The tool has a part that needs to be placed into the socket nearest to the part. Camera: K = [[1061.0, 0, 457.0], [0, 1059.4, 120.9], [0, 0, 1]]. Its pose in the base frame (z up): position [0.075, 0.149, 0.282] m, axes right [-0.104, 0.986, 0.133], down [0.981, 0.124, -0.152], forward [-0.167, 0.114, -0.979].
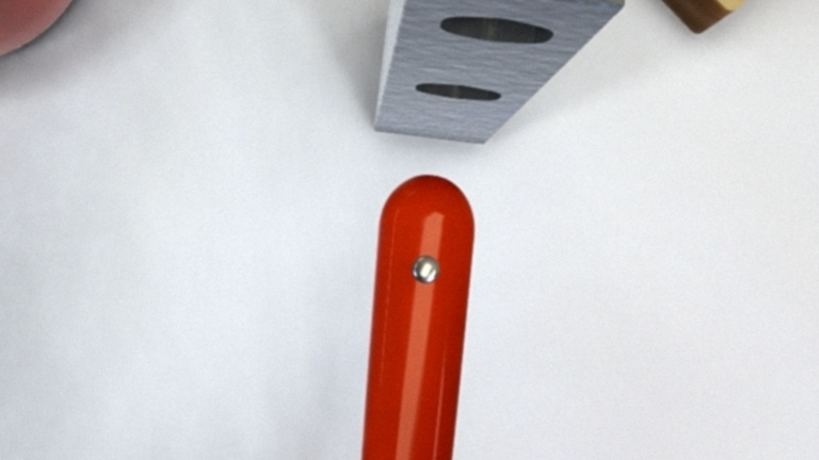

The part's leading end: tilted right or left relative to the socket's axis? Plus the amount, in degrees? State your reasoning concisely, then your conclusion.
Leading end at (431,175)
30 mm back along its center line: (416,340)
If it were straight, that would be at (413,340)
The difference has a component of 3.3 px right
At about 5.58 px/mm, that's 3.3 / 5.58 = 0.6 mm
Its tail end leans asin(0.6 / 30) = 1° that way, so its leading end points left
So: left, 1°

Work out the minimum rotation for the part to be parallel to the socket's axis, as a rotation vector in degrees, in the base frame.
[0, 0, -1]

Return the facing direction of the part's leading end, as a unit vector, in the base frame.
[-1.00, -0.02, 0.00]

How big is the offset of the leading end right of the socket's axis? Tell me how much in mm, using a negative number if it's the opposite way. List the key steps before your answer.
Leading end at (431,175), socket at (496,30)
Gap along the axis ≈ 26.2 mm
Pushed straight in, it lands at (446,37)
Its miss has a component of 49.3 px left
Scale that way ≈ 5.44 px/mm
Offset = 49.3 / 5.44 = 9.1 mm
So: -9.1

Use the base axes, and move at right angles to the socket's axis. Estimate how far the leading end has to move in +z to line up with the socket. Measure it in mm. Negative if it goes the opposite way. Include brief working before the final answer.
Move right ≈ 9.1 mm, along [0.00, 0.99, 0.12]
Move away from the camera ≈ -8.9 mm, along [0.00, 0.12, -0.99]
z: 9.1 × 0.12 + -8.9 × -0.99 = 9.9 mm
So: 9.9

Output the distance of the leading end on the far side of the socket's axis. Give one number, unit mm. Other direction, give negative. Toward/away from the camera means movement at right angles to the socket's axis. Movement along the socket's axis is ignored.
8.9

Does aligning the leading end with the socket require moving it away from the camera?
no

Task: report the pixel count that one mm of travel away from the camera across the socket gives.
1.4

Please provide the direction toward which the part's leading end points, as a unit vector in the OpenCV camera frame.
[0.08, -0.98, 0.17]

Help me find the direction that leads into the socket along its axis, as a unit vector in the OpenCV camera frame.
[0.10, -0.98, 0.17]
